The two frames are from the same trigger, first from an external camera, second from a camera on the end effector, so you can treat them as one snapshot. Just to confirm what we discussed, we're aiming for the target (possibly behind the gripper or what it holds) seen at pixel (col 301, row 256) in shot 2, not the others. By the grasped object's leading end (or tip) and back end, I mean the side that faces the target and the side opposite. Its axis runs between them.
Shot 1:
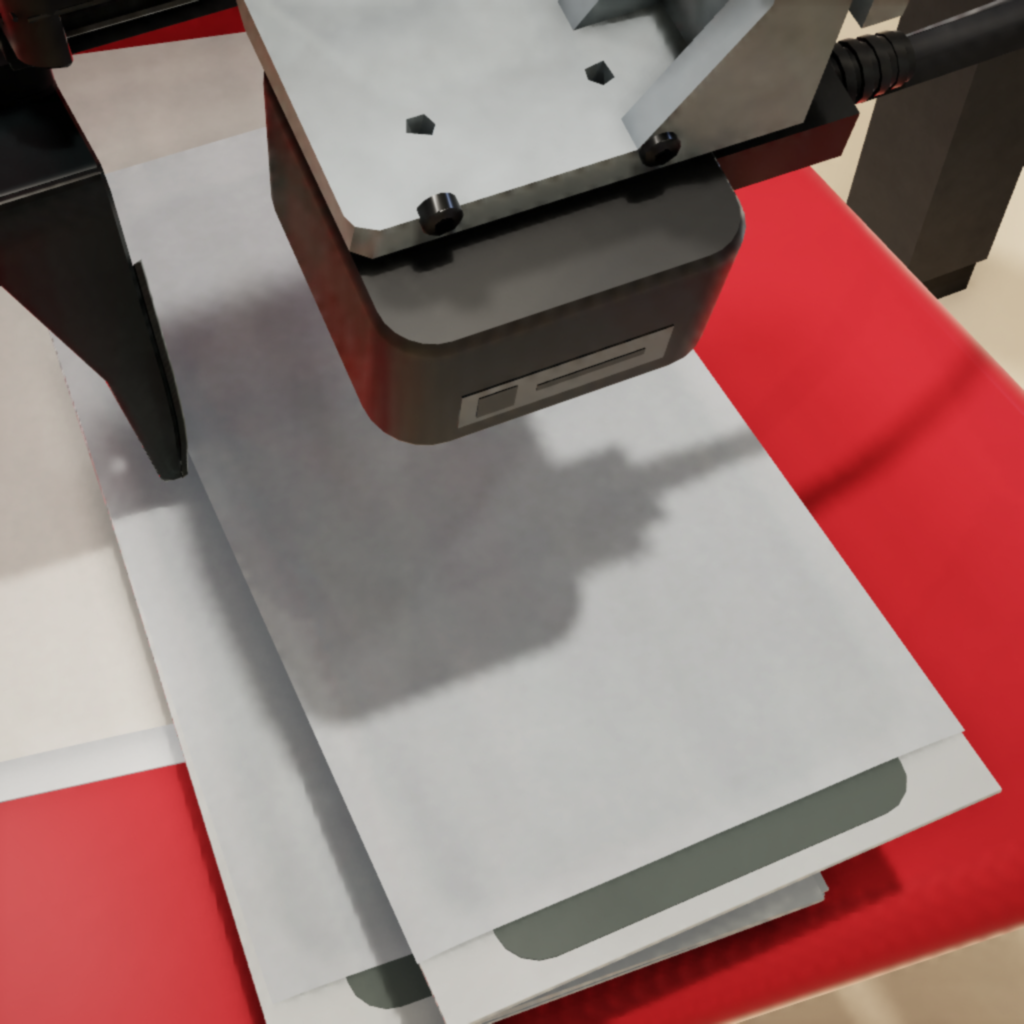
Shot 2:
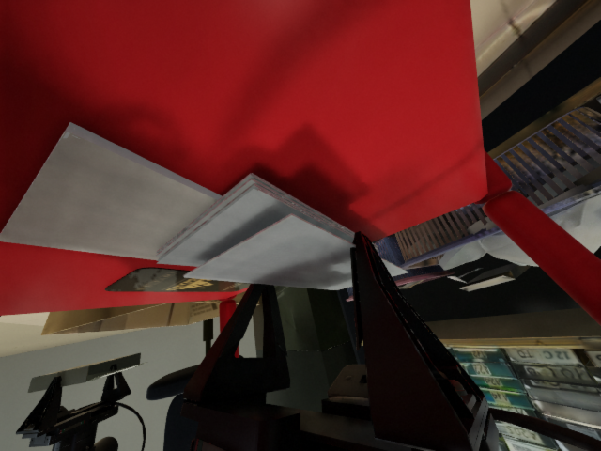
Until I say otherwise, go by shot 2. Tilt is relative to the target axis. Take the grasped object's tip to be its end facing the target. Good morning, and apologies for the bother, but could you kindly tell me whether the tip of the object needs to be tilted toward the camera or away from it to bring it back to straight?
Toward

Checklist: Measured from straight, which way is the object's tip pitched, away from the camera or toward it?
The tip is pitched 2° away from the camera.

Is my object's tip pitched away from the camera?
Yes.

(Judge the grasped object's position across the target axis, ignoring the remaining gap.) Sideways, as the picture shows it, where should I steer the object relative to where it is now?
Further left

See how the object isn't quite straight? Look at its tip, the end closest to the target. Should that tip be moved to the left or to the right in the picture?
Left
